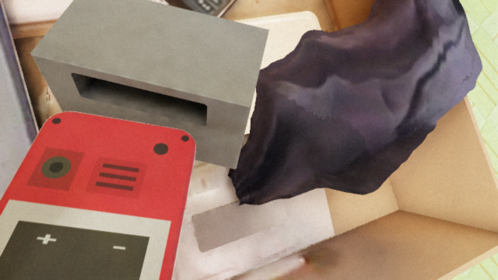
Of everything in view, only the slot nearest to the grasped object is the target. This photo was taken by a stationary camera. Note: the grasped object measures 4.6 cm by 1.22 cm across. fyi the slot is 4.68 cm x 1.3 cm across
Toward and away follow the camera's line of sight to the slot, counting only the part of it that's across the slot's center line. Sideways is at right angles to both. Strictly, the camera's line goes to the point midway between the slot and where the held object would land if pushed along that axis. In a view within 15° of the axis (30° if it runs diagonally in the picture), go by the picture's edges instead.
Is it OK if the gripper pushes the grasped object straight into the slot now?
Not yet. Tilt the grasped object's rear end 4.6 degrees to the left and 7.0 degrees away from the viewer, pivoting on its leading end. Turn it 3.0 degrees anticlockwise, as seen from its rear end. Shift the grasped object 0.6 mm to the left and 1.6 mm toward the viewer. Then push it straight in.
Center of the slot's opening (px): (141,100)
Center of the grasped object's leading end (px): (129,130)
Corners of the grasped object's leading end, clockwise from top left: (61,107), (191,129), (188,150), (69,131)
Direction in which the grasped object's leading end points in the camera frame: [0.05, -0.79, 0.61]
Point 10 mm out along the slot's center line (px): (130,123)
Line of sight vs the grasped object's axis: 54.7 degrees
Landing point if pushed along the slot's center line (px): (142,103)
